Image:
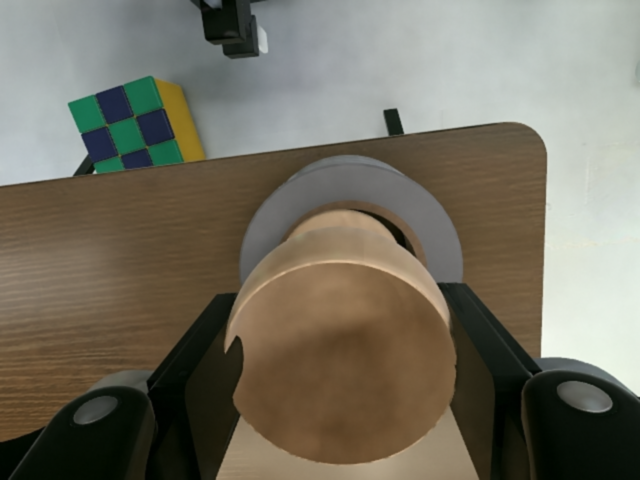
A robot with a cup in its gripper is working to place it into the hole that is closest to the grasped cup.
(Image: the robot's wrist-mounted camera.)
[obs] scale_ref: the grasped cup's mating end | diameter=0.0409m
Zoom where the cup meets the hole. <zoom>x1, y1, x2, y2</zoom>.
<zoom>140, 110, 470, 440</zoom>
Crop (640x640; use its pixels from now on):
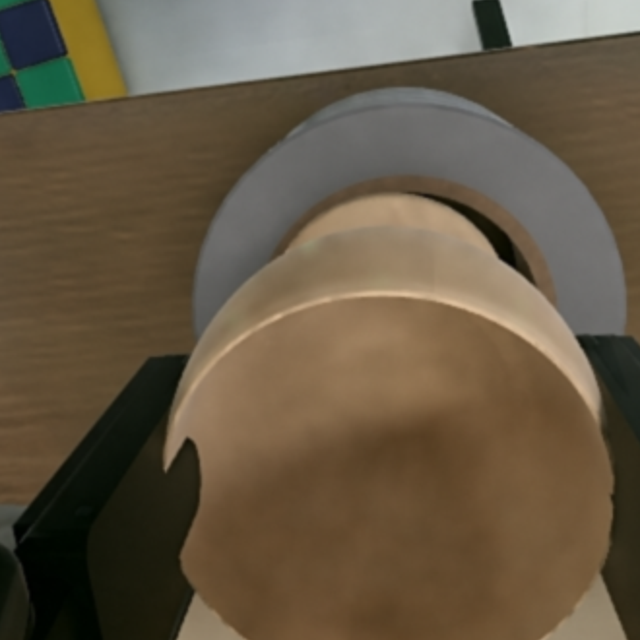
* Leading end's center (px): (389, 307)
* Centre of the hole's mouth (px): (405, 323)
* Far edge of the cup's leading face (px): (392, 413)
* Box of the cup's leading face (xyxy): [272, 191, 508, 413]
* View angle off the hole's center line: 21 degrees
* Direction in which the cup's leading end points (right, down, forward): [0.06, -0.27, 0.96]
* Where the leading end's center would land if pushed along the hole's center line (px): (389, 305)
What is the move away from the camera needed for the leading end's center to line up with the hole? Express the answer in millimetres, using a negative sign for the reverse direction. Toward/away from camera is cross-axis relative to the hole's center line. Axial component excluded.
3
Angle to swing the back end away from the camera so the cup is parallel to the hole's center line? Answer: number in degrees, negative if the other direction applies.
0
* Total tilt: 0 degrees
